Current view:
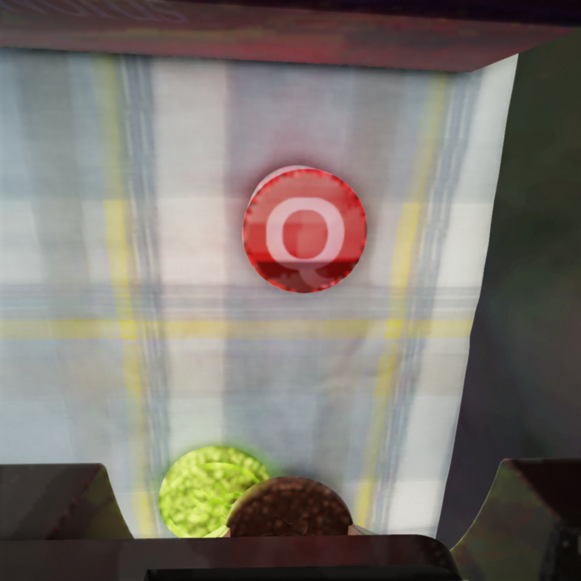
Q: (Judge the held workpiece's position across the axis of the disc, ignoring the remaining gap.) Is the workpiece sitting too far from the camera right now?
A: Yes

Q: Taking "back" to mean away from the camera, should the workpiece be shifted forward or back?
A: forward

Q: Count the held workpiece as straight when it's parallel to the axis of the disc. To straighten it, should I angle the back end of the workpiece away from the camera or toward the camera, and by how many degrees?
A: Away from the camera, 13 degrees

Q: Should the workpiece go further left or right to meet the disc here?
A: left

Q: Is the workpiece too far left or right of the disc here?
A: right

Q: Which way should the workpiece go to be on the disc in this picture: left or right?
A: left

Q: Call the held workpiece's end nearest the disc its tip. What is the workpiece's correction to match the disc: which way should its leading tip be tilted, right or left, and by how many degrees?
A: Left, 2 degrees

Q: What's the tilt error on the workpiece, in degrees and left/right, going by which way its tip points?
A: 2° right
